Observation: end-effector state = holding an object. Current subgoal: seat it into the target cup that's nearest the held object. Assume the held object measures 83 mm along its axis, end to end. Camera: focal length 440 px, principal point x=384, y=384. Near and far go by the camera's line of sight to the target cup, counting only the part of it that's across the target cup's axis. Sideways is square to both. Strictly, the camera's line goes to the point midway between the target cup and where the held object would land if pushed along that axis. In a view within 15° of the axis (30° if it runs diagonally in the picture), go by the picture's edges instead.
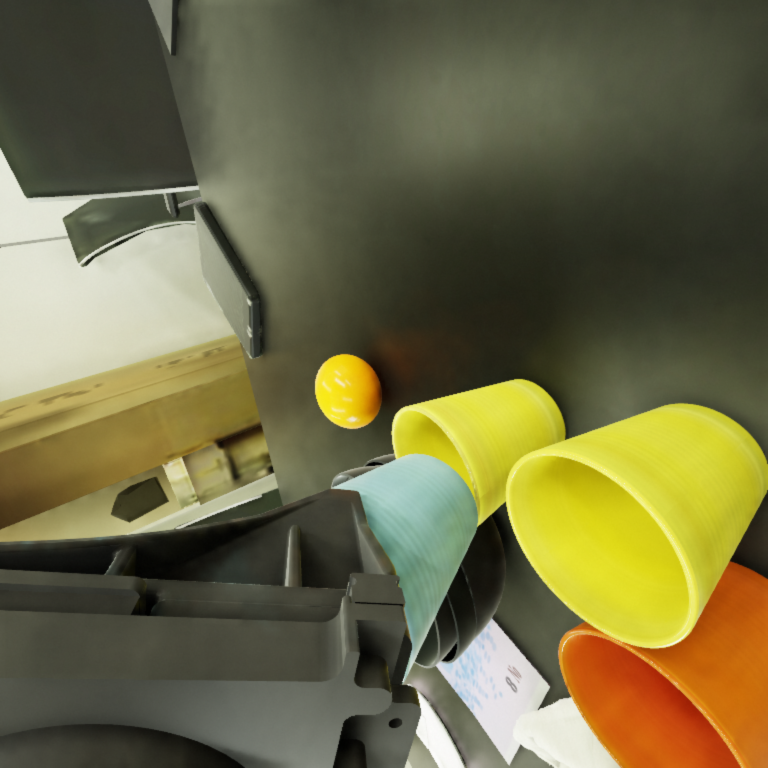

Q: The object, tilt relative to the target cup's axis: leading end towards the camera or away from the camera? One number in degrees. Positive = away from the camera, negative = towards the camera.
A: 22
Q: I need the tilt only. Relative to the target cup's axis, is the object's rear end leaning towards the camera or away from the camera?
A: towards
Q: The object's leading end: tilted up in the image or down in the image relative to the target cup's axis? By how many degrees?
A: up, 9°
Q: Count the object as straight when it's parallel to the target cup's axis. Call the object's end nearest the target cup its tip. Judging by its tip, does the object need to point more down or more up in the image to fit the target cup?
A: down
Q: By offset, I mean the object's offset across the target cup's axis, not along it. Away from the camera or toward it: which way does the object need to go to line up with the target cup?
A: away
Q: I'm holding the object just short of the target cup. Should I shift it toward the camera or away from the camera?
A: I should shift it away from the camera.
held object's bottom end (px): x=430, y=501
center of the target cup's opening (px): x=430, y=470
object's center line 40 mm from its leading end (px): x=387, y=543
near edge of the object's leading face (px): x=465, y=479
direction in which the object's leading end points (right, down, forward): [0.58, -0.28, 0.77]
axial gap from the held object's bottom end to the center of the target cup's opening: 14 mm
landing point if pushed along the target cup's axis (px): x=450, y=489
